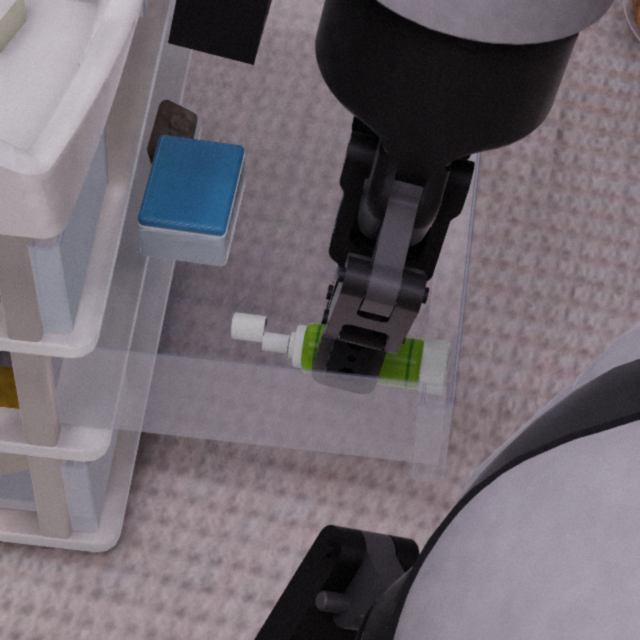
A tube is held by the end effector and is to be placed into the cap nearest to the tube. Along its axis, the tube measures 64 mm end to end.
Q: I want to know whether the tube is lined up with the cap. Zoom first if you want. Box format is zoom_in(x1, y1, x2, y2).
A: zoom_in(240, 300, 340, 400)
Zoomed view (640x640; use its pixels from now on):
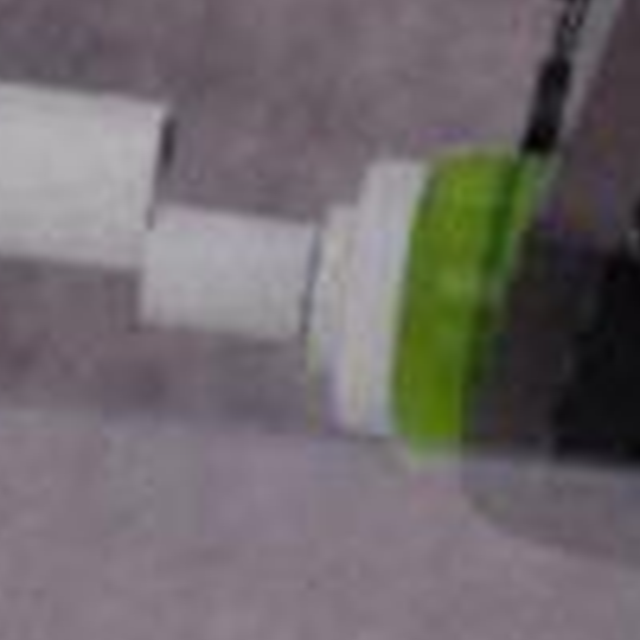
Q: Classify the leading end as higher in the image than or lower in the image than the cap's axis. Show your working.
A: Leading end at (151,261), cap at (159,187)
Gap along the axis ≈ 0.2 mm
Pushed straight in, it lands at (147,260)
Its miss has a component of 74.0 px toward the bottom of the picture
Scale that way ≈ 18.53 px/mm
Offset = 74.0 / 18.53 = 4.0 mm
Final answer: Lower
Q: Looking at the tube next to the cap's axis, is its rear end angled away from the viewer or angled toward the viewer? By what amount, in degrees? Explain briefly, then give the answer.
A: If it were straight, the tube would be seen about 85° from end-on
It's seen about 84° from end-on
Its rear end leans 85 - 84 = 1° toward the viewer, so its leading end points away from the viewer
Final answer: Toward, 1 degree
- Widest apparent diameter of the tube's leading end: 118 px
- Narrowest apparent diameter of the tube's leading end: 12 px
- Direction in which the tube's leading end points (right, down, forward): [-0.99, -0.15, 0.08]
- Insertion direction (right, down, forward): [-0.99, -0.12, 0.07]
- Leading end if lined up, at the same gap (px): (163,187)
